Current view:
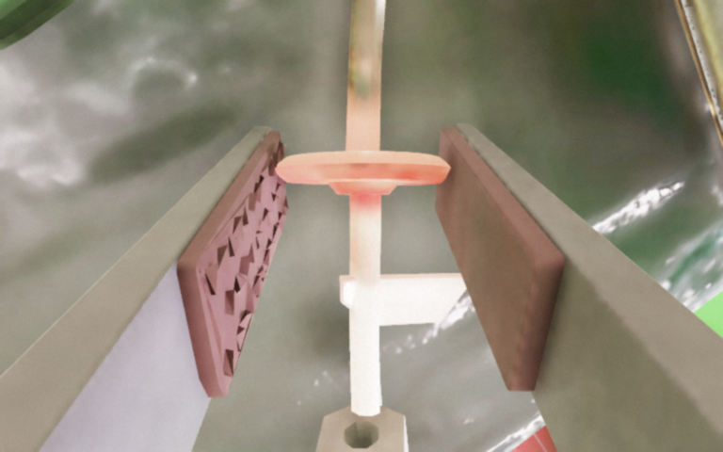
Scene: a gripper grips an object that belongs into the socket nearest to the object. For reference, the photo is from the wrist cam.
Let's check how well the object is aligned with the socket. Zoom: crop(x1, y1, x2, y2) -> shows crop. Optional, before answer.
crop(240, 252, 440, 452)
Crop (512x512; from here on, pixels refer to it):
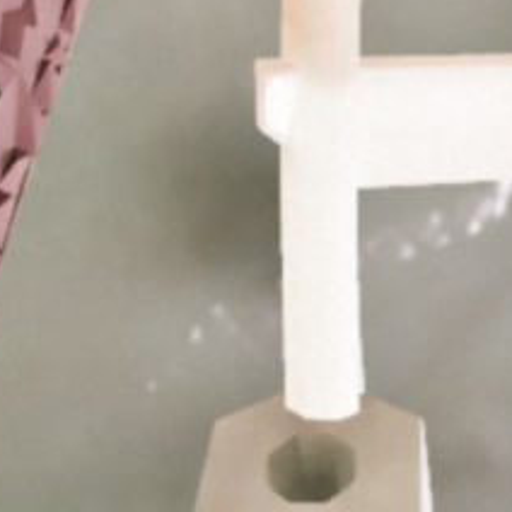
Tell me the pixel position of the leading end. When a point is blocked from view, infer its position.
(321, 403)
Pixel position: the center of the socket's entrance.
(310, 467)
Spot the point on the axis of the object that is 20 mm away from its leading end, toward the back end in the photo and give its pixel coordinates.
(323, 180)
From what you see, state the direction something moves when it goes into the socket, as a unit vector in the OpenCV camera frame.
[0.11, 0.94, 0.32]
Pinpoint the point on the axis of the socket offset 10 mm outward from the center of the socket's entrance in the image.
(297, 377)
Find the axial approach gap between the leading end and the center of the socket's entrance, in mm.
6.9
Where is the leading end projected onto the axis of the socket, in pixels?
(302, 406)
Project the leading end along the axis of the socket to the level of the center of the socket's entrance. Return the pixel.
(330, 464)
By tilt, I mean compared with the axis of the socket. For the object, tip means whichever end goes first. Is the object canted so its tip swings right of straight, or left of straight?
Left
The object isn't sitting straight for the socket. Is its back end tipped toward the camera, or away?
Away
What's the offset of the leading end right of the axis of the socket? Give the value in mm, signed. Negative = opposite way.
+1.7
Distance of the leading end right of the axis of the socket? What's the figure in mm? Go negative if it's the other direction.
+1.7
